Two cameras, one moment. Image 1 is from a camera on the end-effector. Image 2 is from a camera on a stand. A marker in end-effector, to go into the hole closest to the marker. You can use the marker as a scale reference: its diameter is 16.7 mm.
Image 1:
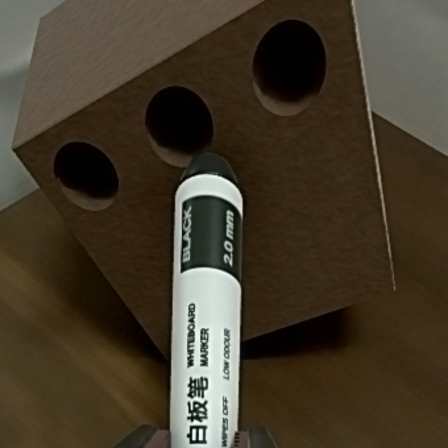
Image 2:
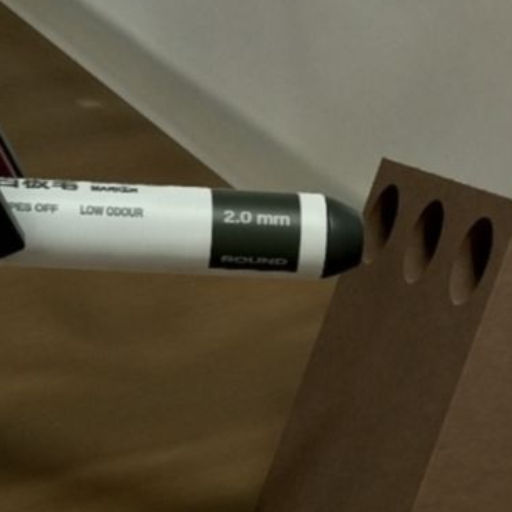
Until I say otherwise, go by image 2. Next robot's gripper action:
Swing the marker's rear end 17 degrees toward the top of the picture and 9 degrees toward the viewer, pivoting on its leading end. Shift the marker 4 mm toward the top of the picture and 7 mm away from the viewer. Then push it straight in.
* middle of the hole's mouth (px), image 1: [179, 129]
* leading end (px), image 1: [209, 169]
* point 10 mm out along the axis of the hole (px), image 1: [177, 154]
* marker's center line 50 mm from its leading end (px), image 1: [205, 370]
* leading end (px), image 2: [360, 239]
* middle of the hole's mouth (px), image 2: [423, 241]
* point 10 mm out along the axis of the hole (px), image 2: [378, 225]
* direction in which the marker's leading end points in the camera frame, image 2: [0.99, 0.04, 0.15]
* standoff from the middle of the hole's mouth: 15 mm
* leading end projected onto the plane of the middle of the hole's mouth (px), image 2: [428, 263]
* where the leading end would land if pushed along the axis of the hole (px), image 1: [210, 131]
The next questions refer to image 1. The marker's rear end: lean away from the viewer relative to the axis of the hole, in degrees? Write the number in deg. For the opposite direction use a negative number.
19
